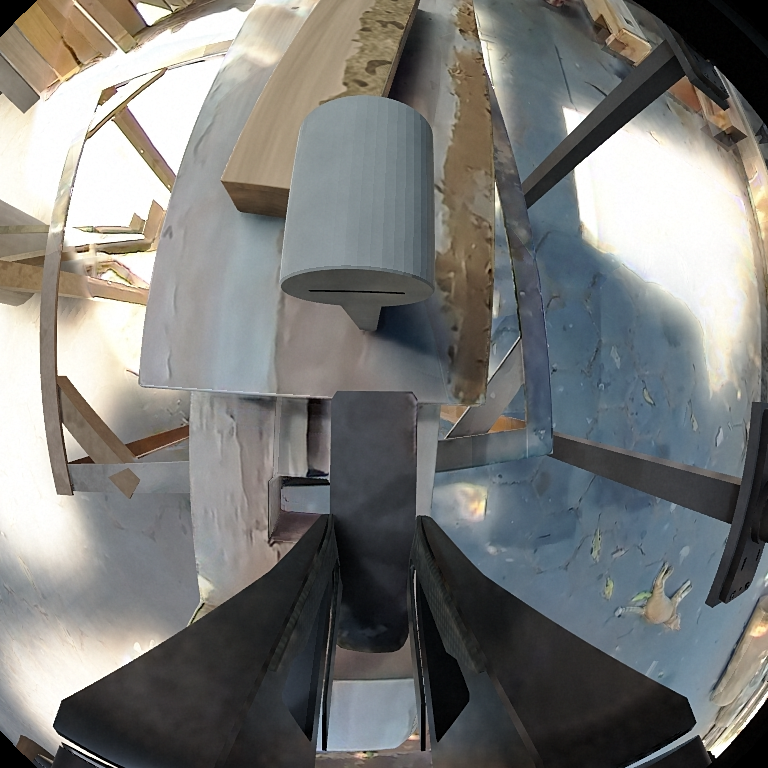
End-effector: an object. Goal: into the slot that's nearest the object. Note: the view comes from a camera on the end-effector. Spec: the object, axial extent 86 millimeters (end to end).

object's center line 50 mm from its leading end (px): (372, 565)
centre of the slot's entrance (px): (356, 291)
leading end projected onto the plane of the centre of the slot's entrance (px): (378, 296)
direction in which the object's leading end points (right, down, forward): [0.02, -1.00, -0.01]
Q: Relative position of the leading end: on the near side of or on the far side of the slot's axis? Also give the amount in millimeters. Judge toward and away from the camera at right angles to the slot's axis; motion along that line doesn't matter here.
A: far side, 5 mm
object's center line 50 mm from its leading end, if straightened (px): (369, 564)
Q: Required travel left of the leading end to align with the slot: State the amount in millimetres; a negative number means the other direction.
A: 6
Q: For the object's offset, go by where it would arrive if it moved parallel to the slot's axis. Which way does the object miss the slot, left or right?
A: right
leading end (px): (374, 390)
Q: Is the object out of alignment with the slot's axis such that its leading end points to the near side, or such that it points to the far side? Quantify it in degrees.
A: 0°
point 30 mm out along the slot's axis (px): (352, 411)
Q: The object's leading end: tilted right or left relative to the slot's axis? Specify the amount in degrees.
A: left, 1°
